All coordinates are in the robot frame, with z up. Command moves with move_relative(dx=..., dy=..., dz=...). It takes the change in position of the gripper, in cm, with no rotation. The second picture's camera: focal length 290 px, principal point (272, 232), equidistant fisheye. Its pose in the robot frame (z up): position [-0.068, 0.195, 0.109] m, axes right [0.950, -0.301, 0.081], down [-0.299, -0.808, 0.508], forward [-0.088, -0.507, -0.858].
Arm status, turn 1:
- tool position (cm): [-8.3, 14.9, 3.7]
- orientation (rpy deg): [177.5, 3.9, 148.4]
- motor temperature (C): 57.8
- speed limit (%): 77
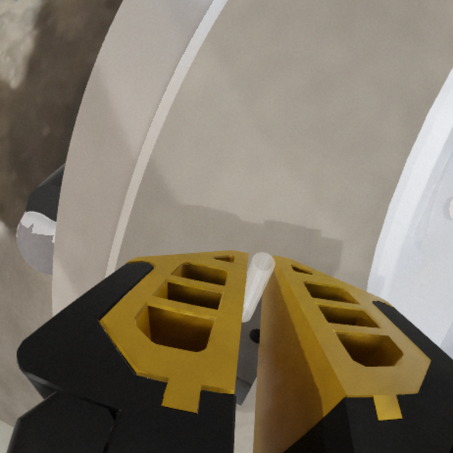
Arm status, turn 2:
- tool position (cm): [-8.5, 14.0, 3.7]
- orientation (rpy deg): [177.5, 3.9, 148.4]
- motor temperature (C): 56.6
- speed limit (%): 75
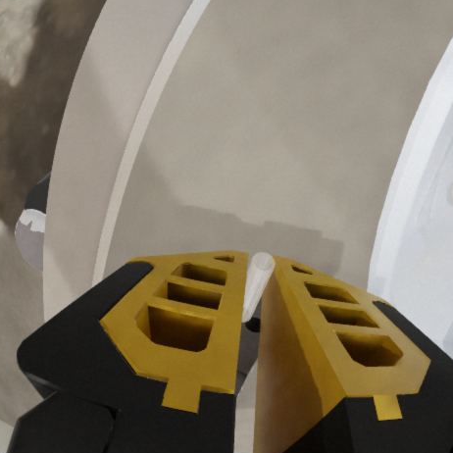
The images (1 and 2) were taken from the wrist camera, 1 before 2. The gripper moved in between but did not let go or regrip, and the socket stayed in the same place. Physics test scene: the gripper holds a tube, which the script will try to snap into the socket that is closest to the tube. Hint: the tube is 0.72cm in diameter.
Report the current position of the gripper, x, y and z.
[-8.5, 14.0, 3.7]

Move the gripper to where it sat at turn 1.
move_relative(dx=0.2, dy=0.9, dz=0.0)

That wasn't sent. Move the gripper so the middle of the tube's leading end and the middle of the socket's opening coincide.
move_relative(dx=0.3, dy=-0.7, dz=0.1)

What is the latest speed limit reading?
75%
